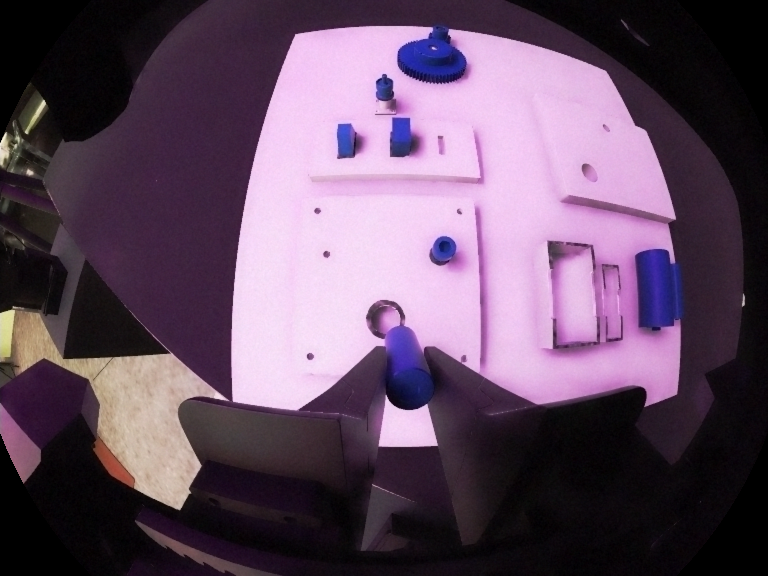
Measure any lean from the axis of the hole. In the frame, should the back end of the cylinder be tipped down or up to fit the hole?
up
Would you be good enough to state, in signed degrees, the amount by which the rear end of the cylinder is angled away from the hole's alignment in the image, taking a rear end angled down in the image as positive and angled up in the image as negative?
+16°
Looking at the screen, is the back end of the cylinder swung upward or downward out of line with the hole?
downward
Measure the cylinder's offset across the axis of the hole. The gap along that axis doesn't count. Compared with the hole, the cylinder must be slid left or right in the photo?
Left
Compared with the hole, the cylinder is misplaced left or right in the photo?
Right
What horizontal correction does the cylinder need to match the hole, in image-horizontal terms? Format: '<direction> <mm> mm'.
left 7.5 mm
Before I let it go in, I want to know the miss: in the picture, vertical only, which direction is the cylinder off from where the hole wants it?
Down
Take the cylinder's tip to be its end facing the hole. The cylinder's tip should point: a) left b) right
b
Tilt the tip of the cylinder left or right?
Right
